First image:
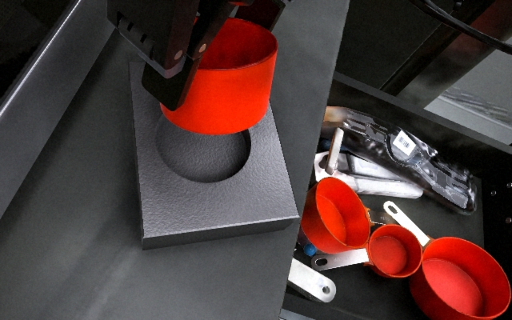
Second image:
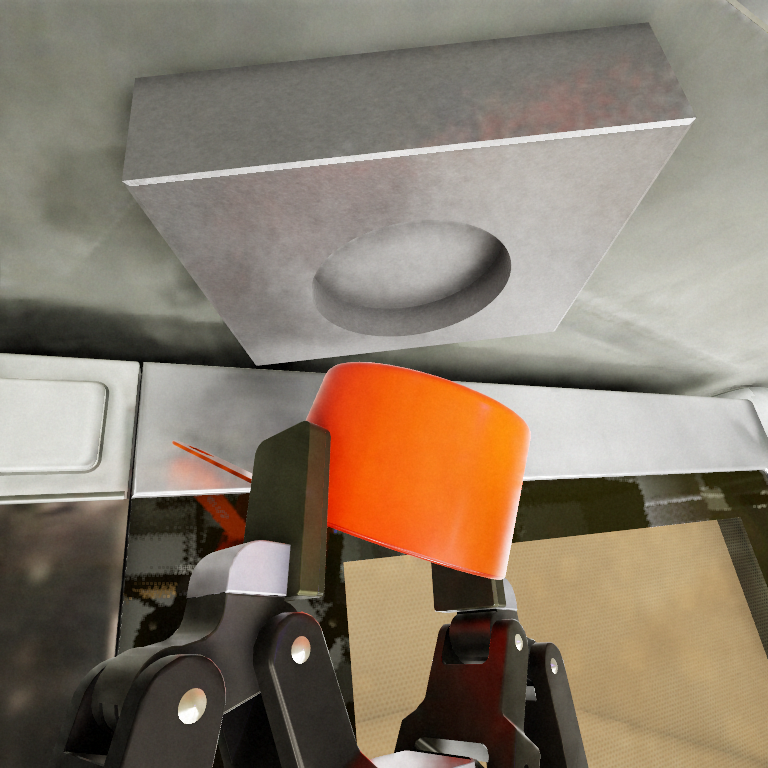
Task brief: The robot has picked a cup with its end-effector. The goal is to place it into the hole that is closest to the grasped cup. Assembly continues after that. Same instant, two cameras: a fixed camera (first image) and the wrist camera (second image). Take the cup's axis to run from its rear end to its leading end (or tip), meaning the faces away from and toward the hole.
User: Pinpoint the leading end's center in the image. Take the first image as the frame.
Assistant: [214, 104]

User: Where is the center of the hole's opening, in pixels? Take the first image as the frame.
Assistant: [204, 138]

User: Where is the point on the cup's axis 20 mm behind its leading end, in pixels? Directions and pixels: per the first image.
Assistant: [214, 73]

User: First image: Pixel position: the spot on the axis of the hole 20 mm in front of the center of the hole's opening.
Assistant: [209, 122]

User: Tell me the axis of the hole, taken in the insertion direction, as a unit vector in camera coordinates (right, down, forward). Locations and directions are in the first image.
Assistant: [-0.27, 0.43, 0.86]

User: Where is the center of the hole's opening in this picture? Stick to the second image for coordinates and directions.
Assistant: [411, 289]

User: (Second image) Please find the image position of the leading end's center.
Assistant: [426, 402]

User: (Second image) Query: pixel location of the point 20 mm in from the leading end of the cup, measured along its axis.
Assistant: [406, 467]

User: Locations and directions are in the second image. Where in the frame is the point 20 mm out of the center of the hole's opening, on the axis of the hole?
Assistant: [419, 344]

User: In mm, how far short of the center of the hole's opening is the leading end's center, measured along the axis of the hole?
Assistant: 39 mm

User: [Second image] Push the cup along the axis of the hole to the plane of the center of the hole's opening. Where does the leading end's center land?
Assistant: [409, 289]

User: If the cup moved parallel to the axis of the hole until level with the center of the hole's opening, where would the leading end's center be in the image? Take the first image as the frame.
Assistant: [204, 137]

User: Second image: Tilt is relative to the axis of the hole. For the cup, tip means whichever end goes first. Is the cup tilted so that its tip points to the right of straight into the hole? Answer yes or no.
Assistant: yes

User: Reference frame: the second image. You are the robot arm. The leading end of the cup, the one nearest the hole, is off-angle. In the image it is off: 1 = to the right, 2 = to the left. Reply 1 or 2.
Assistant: 1

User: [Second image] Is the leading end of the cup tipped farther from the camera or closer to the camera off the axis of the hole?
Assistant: Closer

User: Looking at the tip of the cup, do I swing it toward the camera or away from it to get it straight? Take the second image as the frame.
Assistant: Away

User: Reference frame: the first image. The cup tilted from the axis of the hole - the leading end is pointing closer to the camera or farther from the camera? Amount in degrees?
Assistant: 21° closer

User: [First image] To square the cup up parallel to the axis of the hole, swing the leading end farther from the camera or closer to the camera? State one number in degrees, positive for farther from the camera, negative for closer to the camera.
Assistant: 21

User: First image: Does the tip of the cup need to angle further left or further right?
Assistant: Further left

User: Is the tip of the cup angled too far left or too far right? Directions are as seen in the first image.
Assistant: Too far right
